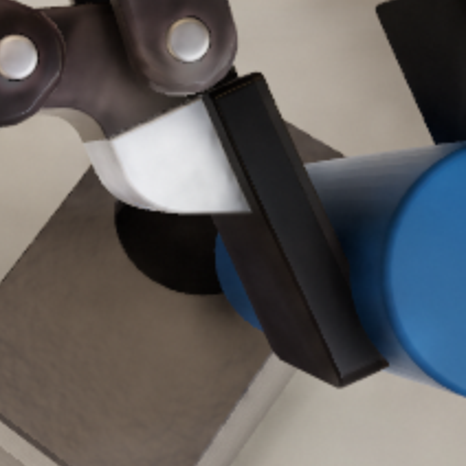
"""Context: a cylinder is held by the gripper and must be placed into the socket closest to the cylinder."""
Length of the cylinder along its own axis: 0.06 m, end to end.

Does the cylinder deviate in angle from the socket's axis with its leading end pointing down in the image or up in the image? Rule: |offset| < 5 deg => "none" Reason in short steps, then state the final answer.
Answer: Leading end at (300, 252)
30 mm back along its center line: (385, 260)
If it were straight, that would be at (356, 184)
The difference has a component of 72.5 px down in the image
At about 6.94 px/mm, that's 72.5 / 6.94 = 10.4 mm
Its tail end leans asin(10.4 / 30) = 20° that way, so its leading end points up in the image
Answer: Up
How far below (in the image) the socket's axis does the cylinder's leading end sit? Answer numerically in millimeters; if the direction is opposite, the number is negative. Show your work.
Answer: Leading end at (300, 252), socket at (199, 214)
Gap along the axis ≈ 9.6 mm
Pushed straight in, it lands at (286, 270)
Its miss has a component of 59.0 px down in the image
Scale that way ≈ 5.37 px/mm
Offset = 59.0 / 5.37 = 11.0 mm
Answer: 11.0
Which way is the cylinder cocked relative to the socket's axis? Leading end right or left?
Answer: Left
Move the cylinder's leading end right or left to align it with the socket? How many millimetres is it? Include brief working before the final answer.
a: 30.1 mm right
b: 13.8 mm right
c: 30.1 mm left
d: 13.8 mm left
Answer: Leading end at (300, 252), socket at (199, 214)
Gap along the axis ≈ 9.6 mm
Pushed straight in, it lands at (286, 270)
Its miss has a component of 79.5 px right
Scale that way ≈ 5.78 px/mm
Offset = 79.5 / 5.78 = 13.8 mm
Answer: d
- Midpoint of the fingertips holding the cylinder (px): (446, 309)
